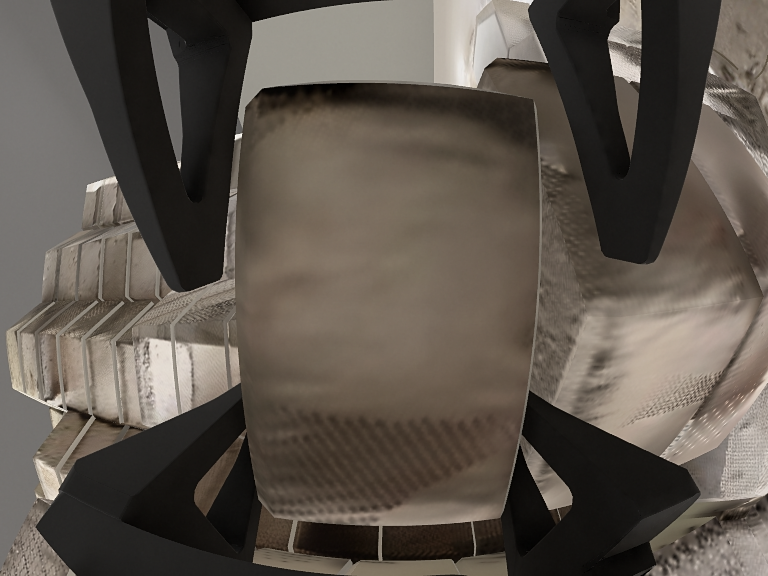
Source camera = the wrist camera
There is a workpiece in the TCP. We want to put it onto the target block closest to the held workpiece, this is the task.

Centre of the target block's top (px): (477, 291)
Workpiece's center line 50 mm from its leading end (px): (355, 288)
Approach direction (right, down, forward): [1.00, -0.06, -0.05]
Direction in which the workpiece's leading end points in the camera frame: [1.00, 0.02, 0.01]
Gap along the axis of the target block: 13.0 mm
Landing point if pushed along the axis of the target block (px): (477, 288)

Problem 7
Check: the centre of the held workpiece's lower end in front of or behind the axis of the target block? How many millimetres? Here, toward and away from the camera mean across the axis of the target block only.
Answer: Hard to tell from this view: probably between 9.0 mm in front and 1.0 mm behind. I'd look again from closer, or from another side.

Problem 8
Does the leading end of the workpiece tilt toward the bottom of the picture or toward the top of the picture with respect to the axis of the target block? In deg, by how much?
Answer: Down, 4°

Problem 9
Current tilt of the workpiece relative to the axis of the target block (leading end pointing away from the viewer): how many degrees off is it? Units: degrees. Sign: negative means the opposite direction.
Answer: 4

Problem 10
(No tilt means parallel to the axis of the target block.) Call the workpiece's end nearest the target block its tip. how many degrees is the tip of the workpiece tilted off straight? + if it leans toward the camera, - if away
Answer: -4°
